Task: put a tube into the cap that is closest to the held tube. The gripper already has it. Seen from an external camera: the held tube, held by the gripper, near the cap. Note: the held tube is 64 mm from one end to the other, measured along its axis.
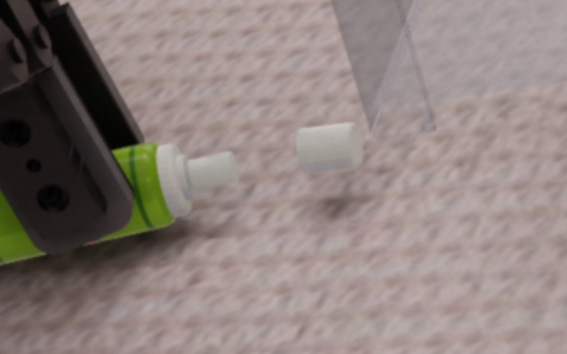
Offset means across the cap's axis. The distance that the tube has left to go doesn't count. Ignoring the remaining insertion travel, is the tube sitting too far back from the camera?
No.
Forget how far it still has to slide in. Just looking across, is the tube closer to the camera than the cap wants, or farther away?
closer
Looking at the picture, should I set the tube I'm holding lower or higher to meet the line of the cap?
higher
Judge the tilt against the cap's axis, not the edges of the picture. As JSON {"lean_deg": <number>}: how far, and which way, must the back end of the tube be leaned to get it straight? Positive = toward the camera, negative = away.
{"lean_deg": -9}
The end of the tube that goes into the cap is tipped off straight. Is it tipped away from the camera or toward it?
away
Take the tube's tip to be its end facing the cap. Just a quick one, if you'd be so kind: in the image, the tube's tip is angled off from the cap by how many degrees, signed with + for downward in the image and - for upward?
-6°
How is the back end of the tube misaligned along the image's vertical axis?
Tilted down
